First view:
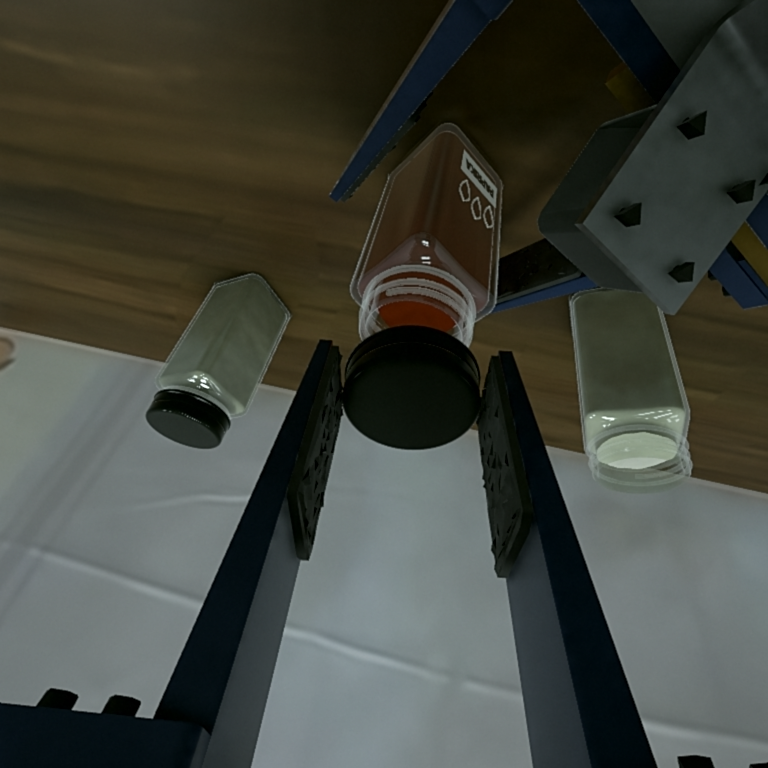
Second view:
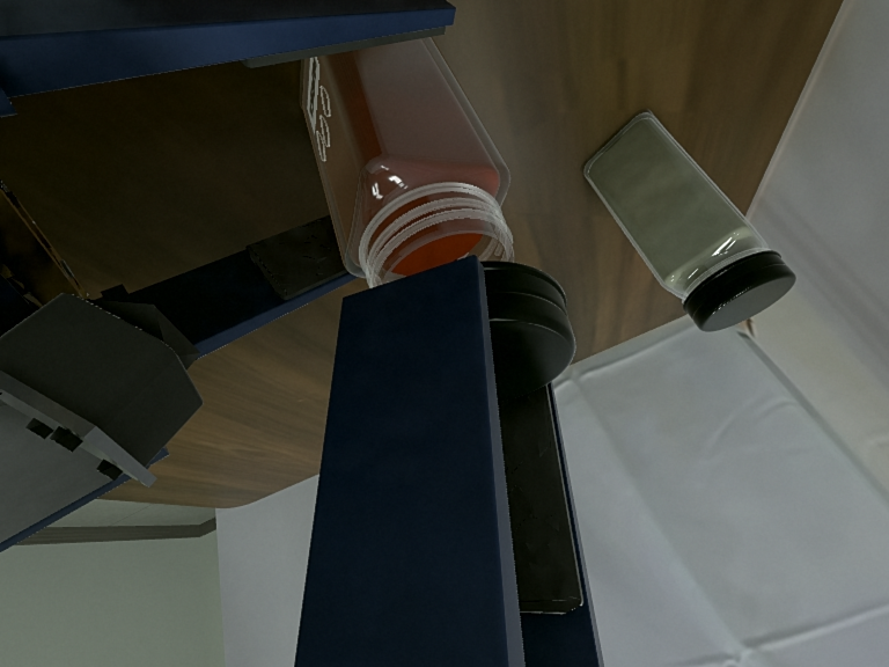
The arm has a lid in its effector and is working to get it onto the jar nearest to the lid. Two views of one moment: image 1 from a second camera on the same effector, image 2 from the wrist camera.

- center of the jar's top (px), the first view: [412, 339]
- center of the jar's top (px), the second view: [448, 281]
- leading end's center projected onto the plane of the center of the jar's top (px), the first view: [418, 345]
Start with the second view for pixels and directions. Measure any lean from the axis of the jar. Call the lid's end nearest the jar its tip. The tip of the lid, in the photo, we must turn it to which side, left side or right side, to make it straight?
left
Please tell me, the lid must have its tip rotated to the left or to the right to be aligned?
To the left.
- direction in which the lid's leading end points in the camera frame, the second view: [-0.10, -0.85, 0.52]
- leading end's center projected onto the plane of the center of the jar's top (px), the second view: [453, 273]
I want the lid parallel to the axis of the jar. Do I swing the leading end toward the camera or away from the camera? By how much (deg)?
4° toward
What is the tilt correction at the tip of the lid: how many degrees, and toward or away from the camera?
4° toward the camera
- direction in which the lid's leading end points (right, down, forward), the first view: [0.08, -0.68, 0.72]
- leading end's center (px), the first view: [411, 379]
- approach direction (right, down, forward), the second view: [-0.30, -0.82, 0.48]
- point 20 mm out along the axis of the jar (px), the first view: [402, 388]
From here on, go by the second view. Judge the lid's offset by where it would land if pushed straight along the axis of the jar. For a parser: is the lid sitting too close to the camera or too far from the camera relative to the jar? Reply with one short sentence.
It is too close to the camera.
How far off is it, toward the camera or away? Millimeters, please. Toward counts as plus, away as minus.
+3 mm
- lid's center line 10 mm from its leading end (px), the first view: [410, 402]
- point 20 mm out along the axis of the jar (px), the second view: [475, 349]
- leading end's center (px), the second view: [473, 320]
